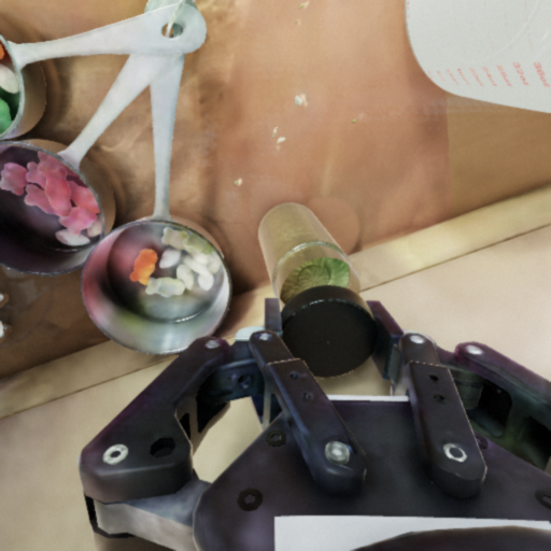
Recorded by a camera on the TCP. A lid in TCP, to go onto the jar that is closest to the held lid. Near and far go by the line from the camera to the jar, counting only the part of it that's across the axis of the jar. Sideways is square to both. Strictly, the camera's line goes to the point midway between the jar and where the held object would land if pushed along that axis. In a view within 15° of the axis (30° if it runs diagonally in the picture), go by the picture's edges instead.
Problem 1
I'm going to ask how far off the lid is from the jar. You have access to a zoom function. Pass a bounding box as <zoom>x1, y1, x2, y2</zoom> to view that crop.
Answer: <zoom>220, 180, 420, 380</zoom>
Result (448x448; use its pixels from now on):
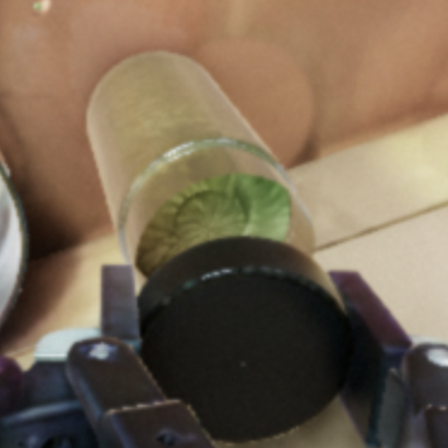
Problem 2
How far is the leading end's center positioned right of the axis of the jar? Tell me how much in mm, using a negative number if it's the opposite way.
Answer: -4.8
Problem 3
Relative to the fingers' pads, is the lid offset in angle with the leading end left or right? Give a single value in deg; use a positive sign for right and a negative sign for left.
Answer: 0
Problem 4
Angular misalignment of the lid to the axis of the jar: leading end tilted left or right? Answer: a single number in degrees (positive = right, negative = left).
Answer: 7
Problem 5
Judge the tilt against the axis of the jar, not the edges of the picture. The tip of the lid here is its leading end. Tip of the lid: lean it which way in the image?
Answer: Left
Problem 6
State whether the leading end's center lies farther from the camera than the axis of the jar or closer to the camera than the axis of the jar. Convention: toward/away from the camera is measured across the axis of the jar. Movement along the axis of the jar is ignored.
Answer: farther
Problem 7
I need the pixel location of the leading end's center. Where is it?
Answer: (234,325)
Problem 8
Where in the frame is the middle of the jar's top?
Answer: (211,229)
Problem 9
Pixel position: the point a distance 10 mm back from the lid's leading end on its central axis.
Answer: (241,356)
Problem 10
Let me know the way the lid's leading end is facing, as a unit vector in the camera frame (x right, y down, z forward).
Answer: [-0.02, -0.48, 0.88]
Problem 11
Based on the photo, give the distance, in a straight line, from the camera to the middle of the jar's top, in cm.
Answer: 17.4 cm
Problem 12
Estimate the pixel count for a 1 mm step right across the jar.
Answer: 4.3
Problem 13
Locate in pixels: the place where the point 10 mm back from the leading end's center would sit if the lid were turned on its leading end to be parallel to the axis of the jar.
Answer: (247,355)
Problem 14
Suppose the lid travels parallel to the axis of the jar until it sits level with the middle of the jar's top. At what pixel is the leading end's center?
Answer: (209,272)
